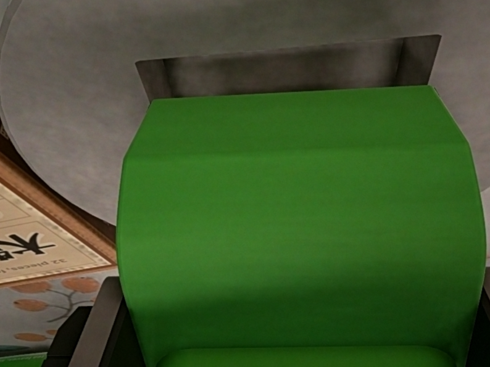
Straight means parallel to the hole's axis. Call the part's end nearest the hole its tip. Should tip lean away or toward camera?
toward

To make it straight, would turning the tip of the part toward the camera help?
Yes

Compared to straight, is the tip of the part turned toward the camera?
No

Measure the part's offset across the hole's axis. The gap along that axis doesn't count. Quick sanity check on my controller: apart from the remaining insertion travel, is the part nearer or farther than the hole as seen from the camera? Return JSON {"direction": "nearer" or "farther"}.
{"direction": "farther"}

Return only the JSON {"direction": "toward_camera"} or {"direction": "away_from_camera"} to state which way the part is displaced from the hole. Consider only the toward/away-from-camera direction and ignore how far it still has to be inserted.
{"direction": "away_from_camera"}

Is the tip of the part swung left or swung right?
It's swung right.

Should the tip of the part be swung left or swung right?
It should be swung left.
